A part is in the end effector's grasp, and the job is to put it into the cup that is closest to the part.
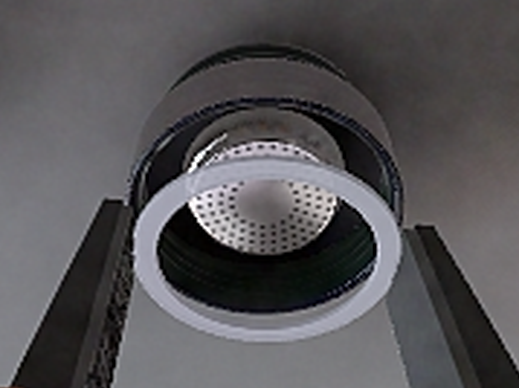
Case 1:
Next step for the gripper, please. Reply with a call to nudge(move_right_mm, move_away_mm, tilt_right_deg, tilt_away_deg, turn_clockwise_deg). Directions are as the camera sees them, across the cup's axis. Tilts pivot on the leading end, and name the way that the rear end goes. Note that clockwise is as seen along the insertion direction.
nudge(-0.1, 4.7, 1, -5, 0)
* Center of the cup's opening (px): [265, 219]
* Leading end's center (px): [266, 256]
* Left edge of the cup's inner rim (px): [132, 222]
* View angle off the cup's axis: 39 degrees
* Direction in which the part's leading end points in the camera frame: [0.03, -0.64, 0.77]
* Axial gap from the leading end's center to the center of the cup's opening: 18.9 mm
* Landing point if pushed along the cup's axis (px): [265, 203]
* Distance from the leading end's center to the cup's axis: 4.7 mm
